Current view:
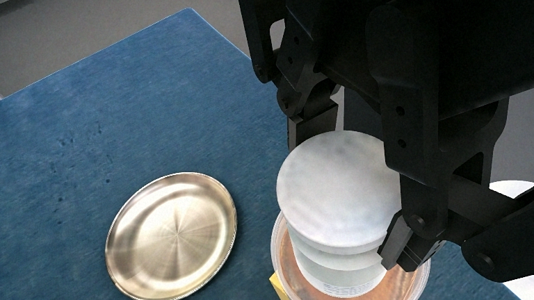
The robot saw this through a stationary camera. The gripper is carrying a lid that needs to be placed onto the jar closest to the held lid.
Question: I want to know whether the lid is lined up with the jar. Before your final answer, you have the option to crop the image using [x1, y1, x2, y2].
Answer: [220, 70, 450, 300]
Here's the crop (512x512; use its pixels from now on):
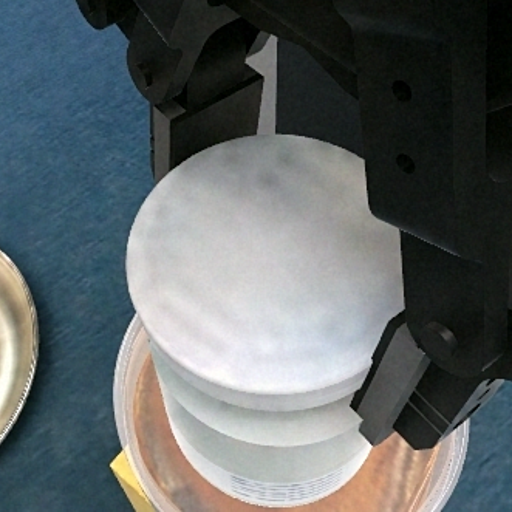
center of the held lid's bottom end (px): (270, 274)
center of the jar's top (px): (271, 319)
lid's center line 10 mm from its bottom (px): (267, 248)
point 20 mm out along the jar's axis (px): (272, 266)
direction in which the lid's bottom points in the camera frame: [0.23, 0.56, 0.80]
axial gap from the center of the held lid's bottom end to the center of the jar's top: 7.2 mm
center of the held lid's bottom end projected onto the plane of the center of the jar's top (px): (270, 292)
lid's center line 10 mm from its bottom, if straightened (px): (270, 246)
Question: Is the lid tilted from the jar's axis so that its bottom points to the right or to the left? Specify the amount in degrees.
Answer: 3 degrees right
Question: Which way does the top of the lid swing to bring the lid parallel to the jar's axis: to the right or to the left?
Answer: right
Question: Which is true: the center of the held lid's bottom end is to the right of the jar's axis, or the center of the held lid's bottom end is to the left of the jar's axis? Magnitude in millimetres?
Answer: 0.3 mm left
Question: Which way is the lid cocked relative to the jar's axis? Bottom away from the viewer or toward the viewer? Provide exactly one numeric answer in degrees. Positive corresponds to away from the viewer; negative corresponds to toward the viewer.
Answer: 3
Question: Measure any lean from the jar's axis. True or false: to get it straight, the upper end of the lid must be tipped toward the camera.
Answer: False
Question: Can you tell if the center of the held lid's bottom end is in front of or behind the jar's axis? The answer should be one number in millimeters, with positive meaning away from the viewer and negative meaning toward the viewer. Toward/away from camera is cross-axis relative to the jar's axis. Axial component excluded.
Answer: 5.7
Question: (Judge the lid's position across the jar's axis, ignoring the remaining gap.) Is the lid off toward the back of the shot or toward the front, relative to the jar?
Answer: Toward the back
